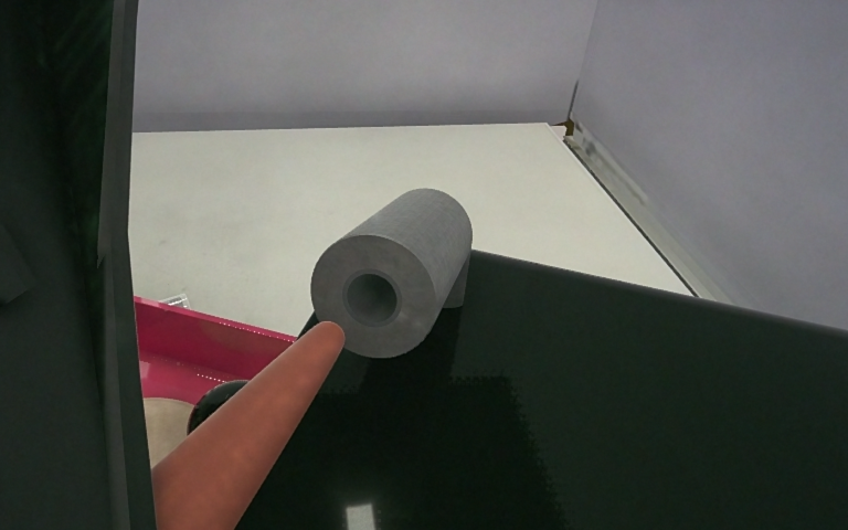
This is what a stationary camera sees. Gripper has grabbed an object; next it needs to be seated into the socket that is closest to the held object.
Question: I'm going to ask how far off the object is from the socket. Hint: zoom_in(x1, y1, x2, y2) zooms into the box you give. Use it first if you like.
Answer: zoom_in(150, 230, 440, 520)
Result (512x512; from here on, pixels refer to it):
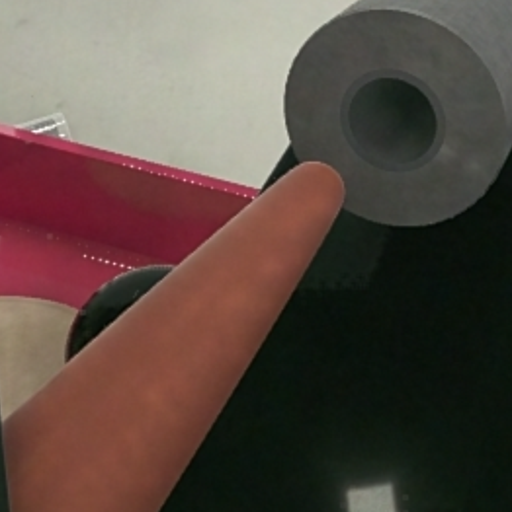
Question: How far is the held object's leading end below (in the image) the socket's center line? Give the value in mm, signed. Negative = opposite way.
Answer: 0
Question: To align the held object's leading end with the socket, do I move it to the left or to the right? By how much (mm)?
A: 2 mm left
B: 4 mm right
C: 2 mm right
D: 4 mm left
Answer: C
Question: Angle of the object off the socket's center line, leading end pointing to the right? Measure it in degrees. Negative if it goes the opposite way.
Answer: -1
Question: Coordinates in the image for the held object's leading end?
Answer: (320, 184)
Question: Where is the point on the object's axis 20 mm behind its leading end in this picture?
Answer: (238, 280)
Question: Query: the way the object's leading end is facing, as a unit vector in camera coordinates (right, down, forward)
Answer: [0.20, -0.30, 0.93]
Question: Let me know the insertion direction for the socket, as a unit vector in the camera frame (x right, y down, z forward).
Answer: [0.21, -0.30, 0.93]
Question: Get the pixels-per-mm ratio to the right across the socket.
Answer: 7.8
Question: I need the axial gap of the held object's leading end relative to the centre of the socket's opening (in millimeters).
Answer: 20
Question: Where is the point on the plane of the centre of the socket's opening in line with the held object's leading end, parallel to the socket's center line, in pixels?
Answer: (380, 117)
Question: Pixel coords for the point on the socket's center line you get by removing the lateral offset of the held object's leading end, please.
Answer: (334, 189)
